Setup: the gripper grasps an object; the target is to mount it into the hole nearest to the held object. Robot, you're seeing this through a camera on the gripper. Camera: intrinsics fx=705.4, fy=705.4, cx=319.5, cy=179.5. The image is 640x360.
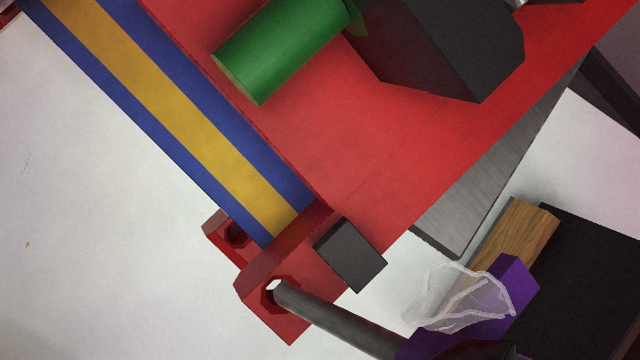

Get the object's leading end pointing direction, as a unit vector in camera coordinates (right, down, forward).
[-0.46, -0.07, 0.88]
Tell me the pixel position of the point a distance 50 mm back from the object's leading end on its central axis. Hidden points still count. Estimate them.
(374, 340)
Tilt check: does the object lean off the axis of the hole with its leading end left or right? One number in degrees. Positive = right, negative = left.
-10
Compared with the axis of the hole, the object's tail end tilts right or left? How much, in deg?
Right, 10°
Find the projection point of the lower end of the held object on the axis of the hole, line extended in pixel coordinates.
(282, 297)
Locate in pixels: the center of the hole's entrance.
(280, 294)
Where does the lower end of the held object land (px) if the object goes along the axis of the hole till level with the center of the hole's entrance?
(275, 288)
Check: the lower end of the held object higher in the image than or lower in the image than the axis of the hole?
Higher
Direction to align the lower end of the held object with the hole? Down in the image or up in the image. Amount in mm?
Down, 2 mm
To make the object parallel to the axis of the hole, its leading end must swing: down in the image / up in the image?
Up
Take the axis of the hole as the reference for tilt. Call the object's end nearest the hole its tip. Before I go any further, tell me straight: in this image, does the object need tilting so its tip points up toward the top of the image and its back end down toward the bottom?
Yes
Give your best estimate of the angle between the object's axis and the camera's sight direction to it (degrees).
27°
